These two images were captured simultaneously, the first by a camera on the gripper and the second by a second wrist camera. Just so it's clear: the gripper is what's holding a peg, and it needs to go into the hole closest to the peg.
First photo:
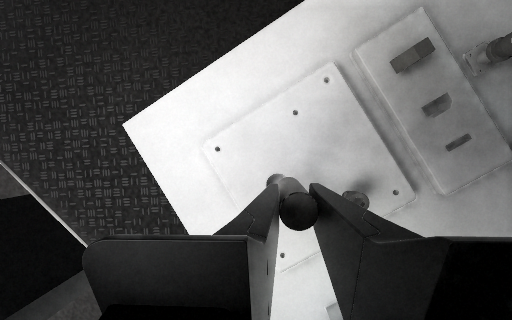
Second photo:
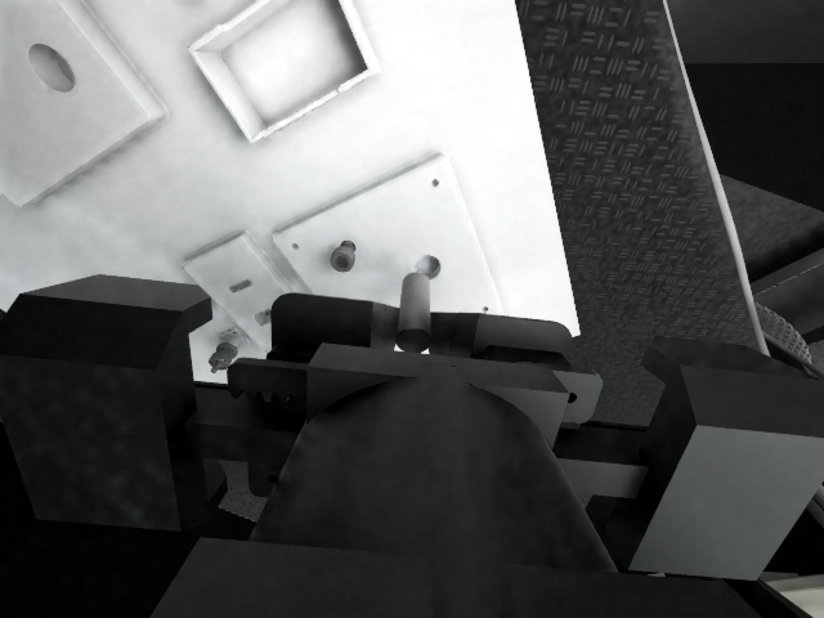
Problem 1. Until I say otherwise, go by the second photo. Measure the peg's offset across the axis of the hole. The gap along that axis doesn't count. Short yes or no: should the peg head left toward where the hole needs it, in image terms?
No

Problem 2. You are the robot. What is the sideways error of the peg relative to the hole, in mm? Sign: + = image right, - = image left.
-6.3 mm

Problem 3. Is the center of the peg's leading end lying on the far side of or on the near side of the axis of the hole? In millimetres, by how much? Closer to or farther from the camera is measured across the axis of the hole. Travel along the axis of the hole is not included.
Near side, 0.2 mm
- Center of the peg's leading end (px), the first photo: (288, 189)
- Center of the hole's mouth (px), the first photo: (278, 185)
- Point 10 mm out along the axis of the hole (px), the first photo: (278, 188)
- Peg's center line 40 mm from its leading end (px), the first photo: (296, 205)
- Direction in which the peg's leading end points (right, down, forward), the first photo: [0.07, -0.05, 1.00]
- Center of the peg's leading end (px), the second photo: (416, 283)
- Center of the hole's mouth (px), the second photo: (426, 267)
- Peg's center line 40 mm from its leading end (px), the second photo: (413, 328)
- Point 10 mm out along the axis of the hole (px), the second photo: (426, 276)
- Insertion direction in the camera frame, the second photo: [0.02, -0.60, 0.80]
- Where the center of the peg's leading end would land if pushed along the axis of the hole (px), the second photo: (416, 267)
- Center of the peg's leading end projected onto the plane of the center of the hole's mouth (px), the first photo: (287, 184)

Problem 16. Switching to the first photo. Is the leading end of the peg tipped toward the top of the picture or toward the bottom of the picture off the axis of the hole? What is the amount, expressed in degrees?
0°
